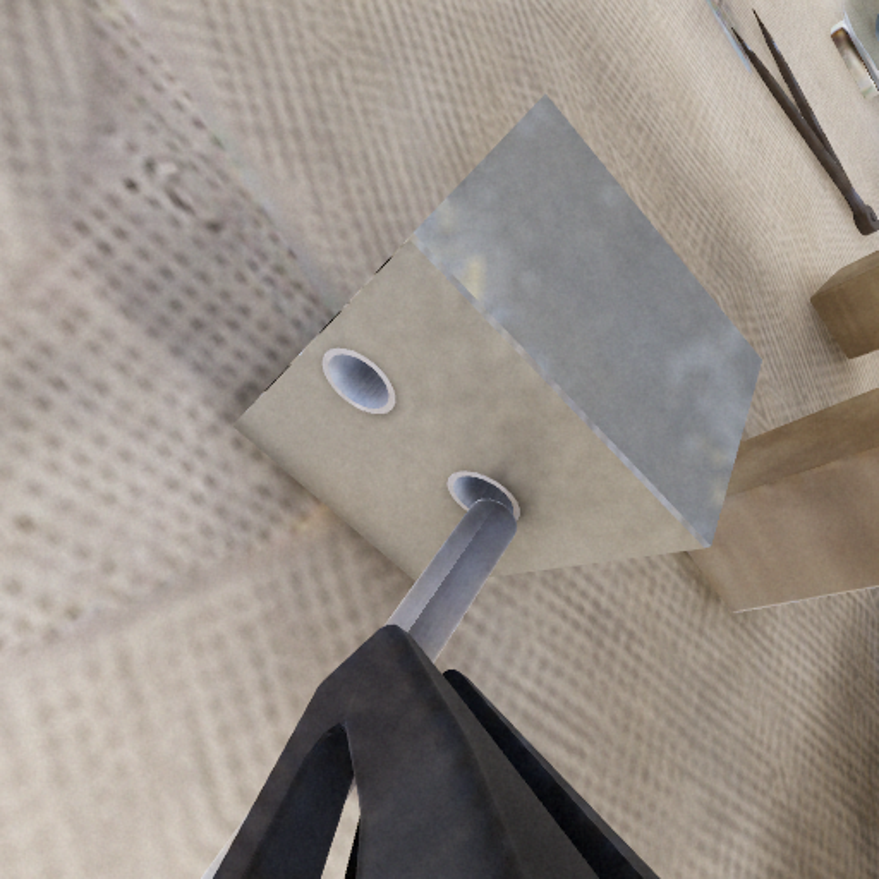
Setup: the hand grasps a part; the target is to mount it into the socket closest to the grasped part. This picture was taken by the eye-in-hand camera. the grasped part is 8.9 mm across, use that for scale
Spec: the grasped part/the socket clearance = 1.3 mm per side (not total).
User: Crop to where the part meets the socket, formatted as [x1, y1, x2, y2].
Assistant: [370, 450, 640, 720]
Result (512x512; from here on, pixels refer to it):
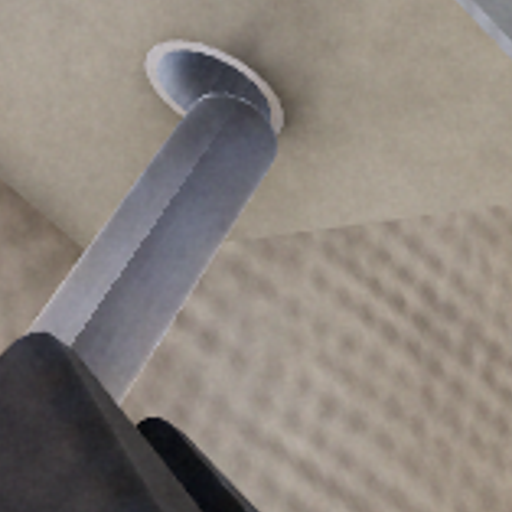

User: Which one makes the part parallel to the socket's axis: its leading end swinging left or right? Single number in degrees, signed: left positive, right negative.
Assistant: +5

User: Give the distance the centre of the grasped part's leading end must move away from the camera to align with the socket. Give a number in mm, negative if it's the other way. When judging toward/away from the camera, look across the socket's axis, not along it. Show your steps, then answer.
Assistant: Leading end at (241, 121), socket at (212, 92)
Gap along the axis ≈ 1.0 mm
Pushed straight in, it lands at (245, 113)
Its miss has a component of 1.8 px away from the camera
Scale that way ≈ 5.48 px/mm
Offset = 1.8 / 5.48 = 0.3 mm
Answer: -0.3

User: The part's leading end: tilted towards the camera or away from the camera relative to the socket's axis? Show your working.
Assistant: If it were straight, the part would be seen about 60° from end-on
It's seen about 56° from end-on
Its back end leans 60 - 56 = 4° towards the camera, so its leading end points away from the camera
Answer: Away

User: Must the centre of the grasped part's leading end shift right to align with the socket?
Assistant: No

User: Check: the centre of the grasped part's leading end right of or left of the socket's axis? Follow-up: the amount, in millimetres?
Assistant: Right, 3.5 mm

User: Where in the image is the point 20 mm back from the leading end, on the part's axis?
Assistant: (126, 289)

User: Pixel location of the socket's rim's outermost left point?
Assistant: (157, 61)

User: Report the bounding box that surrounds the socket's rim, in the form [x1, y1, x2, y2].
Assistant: [156, 49, 271, 133]

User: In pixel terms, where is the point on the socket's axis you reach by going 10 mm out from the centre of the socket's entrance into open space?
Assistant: (164, 178)

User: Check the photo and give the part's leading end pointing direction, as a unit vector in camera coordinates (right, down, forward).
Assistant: [0.52, -0.61, 0.60]

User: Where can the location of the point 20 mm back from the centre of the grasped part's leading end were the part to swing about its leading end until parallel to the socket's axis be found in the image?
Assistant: (140, 307)
